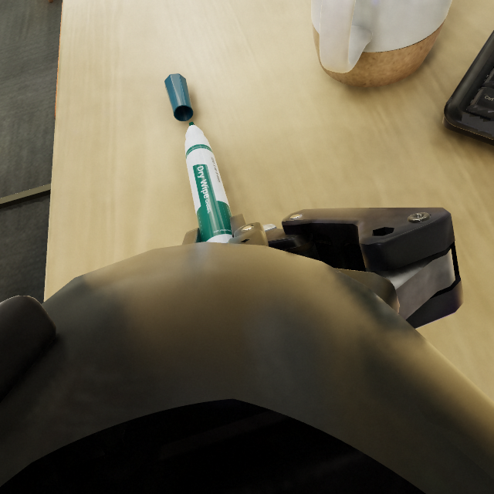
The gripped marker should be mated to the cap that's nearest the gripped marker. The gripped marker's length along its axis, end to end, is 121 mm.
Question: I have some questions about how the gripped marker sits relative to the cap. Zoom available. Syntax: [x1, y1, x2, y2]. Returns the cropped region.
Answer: [140, 60, 240, 160]
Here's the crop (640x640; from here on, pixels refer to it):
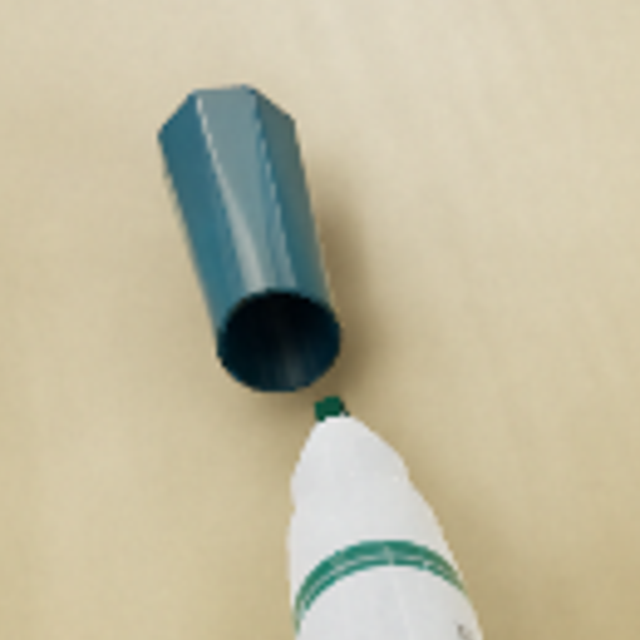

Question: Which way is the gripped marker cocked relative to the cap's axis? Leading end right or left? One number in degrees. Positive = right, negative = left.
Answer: 1

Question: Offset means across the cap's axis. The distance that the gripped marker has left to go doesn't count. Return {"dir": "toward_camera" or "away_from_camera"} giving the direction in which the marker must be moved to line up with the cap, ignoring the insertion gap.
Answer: {"dir": "away_from_camera"}

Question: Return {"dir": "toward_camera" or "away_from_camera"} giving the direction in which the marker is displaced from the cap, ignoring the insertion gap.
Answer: {"dir": "toward_camera"}

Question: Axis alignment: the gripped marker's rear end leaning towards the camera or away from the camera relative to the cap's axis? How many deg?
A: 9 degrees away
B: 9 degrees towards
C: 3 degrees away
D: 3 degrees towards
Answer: B

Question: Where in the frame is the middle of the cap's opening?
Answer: (279, 341)

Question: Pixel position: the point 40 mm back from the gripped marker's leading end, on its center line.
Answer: (388, 638)

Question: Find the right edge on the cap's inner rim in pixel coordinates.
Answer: (335, 328)

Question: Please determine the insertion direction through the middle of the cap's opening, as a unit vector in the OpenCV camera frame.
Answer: [-0.26, -0.85, 0.46]

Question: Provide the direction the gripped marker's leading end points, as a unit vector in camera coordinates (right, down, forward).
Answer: [-0.23, -0.77, 0.60]

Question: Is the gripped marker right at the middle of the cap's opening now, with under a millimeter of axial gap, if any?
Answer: no

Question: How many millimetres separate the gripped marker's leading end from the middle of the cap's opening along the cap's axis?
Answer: 17.4 mm

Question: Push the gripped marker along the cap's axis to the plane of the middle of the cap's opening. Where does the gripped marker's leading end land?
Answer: (303, 304)
